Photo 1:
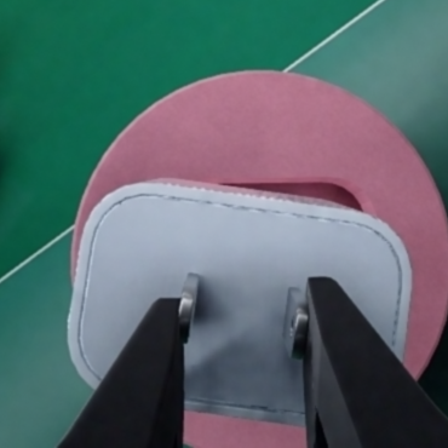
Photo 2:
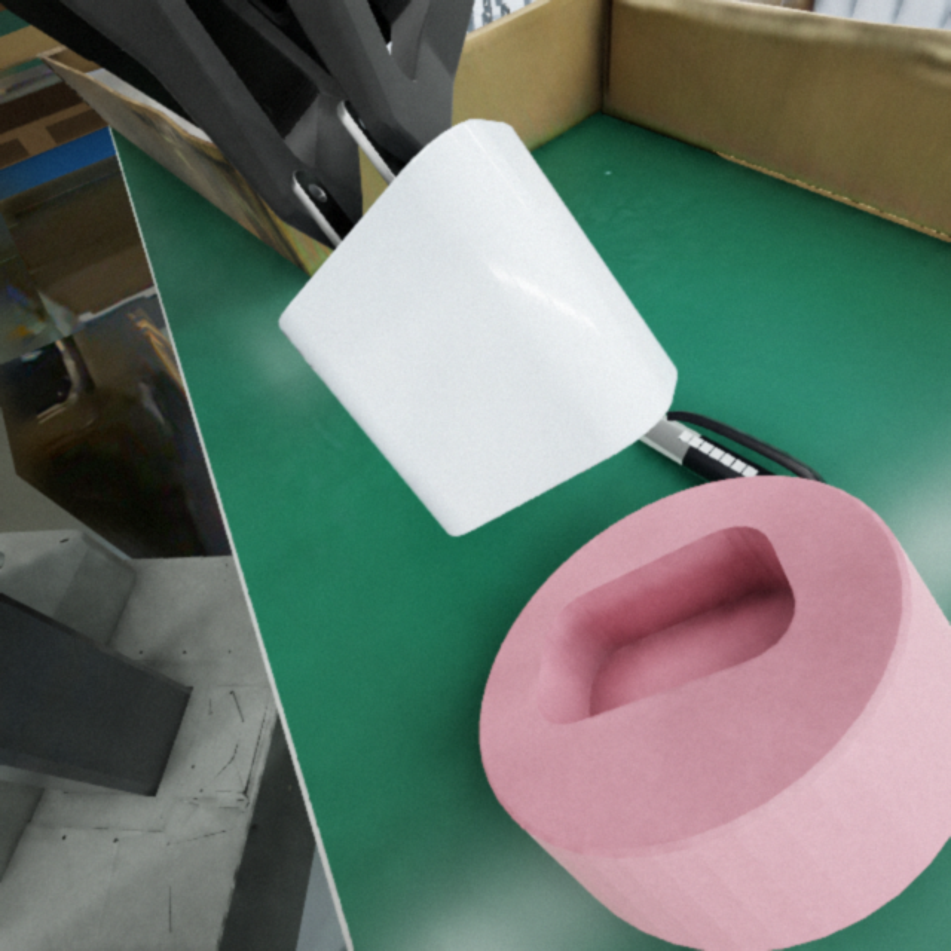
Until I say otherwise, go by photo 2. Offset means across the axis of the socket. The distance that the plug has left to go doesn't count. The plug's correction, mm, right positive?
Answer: -5.5 mm
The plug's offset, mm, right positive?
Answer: 5.5 mm
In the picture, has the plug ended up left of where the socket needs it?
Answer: No
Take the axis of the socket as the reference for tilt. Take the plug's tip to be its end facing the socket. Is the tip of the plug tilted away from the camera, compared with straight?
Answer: No
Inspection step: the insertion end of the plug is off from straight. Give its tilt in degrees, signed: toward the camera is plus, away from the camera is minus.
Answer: 4°
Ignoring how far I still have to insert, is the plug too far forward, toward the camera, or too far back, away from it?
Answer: It's too far forward.
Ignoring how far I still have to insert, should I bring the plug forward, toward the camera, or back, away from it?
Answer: I should bring it back.
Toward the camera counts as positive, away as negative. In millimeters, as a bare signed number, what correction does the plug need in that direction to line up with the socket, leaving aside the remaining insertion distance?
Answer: -0.7
